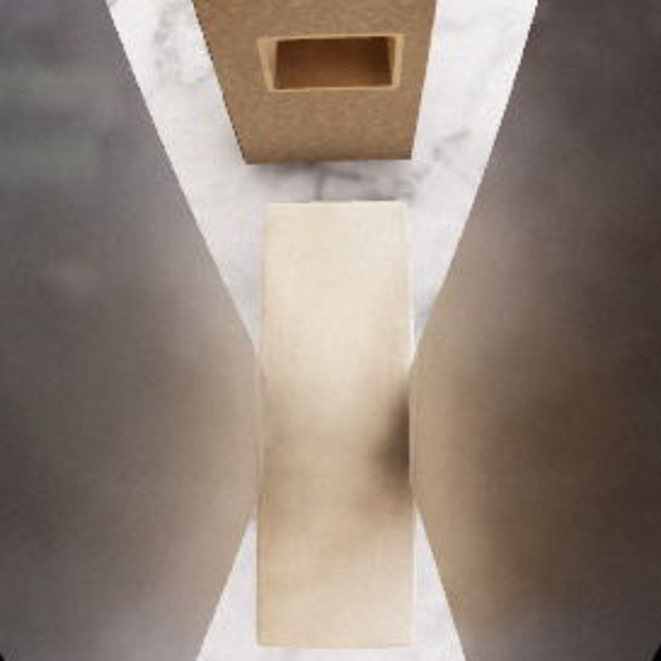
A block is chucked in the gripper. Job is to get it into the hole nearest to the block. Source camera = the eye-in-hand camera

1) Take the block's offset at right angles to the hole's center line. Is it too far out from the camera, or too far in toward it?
Too far out from the camera, 3.6 mm.
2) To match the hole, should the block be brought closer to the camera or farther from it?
Closer
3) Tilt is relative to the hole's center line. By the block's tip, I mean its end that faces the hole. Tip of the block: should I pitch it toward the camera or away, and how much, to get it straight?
Away, 3.0°
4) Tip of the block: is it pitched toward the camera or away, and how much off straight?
Toward, 3.0°
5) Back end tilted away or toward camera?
away
